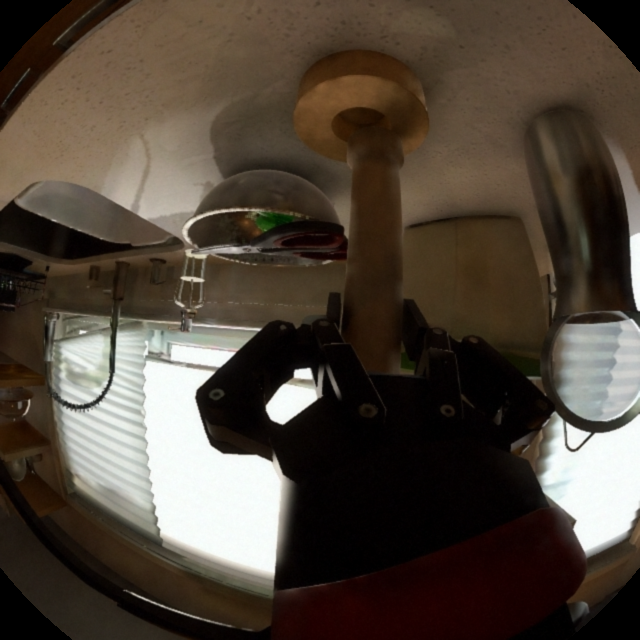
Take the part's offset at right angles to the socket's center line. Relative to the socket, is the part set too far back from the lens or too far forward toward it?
Too far back from the lens, 11.0 mm.

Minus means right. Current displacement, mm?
-9.8 mm

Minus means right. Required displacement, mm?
9.8 mm
